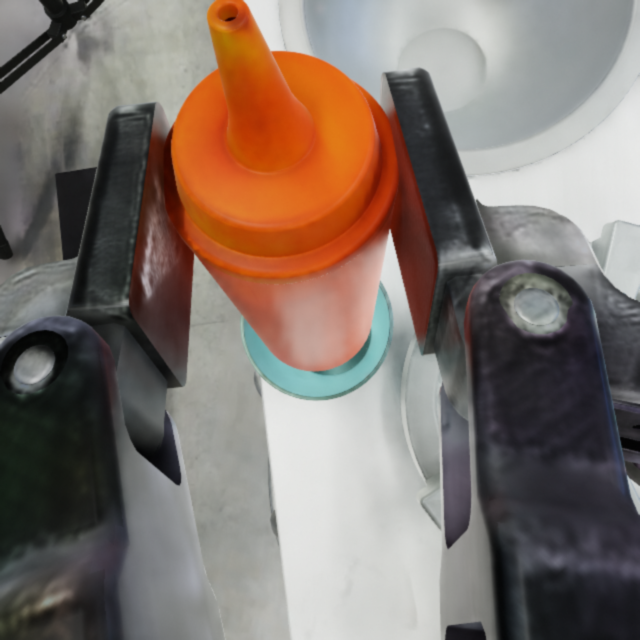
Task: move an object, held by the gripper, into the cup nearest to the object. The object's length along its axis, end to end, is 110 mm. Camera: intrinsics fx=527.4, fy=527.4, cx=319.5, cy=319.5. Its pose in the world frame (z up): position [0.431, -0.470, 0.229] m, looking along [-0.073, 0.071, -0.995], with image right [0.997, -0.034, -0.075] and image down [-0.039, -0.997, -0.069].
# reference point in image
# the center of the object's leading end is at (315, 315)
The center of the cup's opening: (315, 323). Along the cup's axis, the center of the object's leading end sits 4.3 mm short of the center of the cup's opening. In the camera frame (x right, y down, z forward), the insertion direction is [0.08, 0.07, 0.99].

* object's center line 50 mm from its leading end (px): (299, 252)
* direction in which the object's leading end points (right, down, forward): [0.05, 0.25, 0.97]
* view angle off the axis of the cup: 6.0°
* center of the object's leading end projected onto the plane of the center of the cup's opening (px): (316, 316)
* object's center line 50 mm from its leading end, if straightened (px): (294, 296)
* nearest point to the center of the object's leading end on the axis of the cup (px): (314, 322)

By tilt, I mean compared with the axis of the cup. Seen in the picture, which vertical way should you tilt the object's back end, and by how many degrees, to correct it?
Down, 10.7°

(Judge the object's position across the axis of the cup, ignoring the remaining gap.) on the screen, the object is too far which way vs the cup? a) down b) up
b

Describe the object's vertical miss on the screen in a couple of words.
Too far up

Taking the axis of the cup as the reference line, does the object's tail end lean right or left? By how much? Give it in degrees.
right, 1.2°

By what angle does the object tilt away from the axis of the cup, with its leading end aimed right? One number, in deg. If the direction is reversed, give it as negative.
-1.2

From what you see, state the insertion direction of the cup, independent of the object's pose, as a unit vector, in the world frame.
[0.00, 0.00, -1.00]

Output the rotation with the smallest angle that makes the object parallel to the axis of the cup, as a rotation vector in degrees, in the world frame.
[11, -2, 0]
